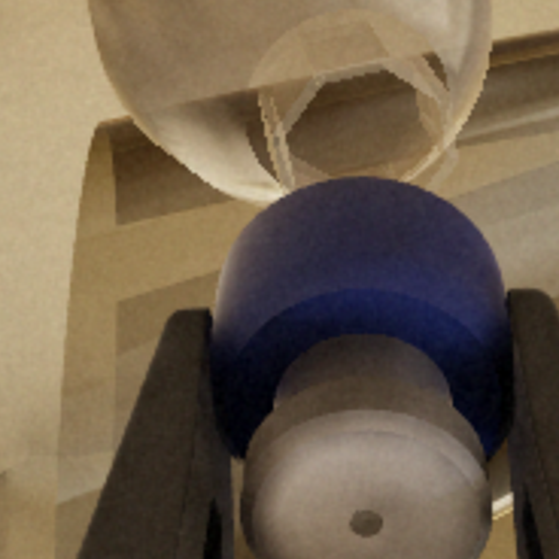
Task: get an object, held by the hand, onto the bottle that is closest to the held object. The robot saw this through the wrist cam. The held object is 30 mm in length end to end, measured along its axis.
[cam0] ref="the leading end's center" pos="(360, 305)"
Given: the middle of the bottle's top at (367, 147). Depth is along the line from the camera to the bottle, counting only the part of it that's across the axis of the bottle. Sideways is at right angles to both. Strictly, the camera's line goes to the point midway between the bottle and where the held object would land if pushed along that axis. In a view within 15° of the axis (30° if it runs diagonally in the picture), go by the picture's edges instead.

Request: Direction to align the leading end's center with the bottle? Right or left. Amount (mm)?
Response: right, 7.0 mm
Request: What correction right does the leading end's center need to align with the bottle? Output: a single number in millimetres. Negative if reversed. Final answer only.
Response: 7.0
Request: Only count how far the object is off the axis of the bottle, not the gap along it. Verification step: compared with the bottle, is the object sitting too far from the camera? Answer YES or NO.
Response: YES
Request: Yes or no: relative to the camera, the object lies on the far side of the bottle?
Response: Yes
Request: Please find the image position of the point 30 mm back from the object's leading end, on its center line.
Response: (366, 523)
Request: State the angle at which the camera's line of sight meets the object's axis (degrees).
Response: 31.3°
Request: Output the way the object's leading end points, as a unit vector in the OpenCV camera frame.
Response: [0.03, -0.41, 0.91]
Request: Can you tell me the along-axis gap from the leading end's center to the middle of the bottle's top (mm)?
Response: 26.1 mm
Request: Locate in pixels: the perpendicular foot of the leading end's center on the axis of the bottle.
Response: (424, 261)
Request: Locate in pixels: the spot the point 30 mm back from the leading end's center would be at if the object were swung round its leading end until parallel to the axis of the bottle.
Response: (442, 515)
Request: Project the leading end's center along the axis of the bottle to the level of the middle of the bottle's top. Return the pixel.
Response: (313, 185)
